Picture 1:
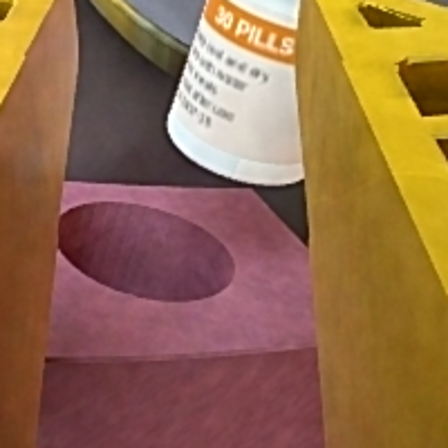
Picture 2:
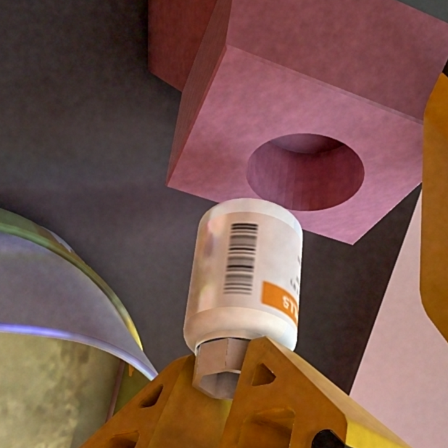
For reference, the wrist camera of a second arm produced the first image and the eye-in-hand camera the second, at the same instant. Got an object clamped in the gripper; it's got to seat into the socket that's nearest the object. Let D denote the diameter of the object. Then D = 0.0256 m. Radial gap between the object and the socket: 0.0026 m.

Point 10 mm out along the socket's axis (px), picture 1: (159, 200)
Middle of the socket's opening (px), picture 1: (145, 248)
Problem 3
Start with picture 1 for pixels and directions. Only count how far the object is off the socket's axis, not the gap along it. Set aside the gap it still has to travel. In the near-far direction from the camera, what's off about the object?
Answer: It's too far from the camera.
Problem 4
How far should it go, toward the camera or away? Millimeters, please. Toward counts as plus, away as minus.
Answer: +7.5 mm
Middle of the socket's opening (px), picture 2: (304, 175)
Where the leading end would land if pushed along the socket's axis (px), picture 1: (207, 244)
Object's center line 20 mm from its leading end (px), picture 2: (243, 300)
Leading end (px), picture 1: (239, 147)
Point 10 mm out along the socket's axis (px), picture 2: (301, 207)
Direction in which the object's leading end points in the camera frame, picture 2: [0.11, -0.91, 0.41]
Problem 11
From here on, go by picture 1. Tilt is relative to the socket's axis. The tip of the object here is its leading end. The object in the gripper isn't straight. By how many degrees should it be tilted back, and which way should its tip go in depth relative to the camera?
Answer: 3.2°, tip toward the camera
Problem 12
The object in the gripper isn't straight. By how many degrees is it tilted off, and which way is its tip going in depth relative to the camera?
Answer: 3.2°, tip away from the camera
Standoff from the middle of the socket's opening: 20.3 mm
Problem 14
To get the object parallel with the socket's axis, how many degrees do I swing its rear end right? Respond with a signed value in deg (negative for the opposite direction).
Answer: -2.2
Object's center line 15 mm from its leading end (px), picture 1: (266, 71)
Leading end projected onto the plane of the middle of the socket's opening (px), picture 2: (258, 163)
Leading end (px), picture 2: (250, 230)
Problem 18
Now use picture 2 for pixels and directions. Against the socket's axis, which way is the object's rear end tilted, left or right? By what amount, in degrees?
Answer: 1.2° right
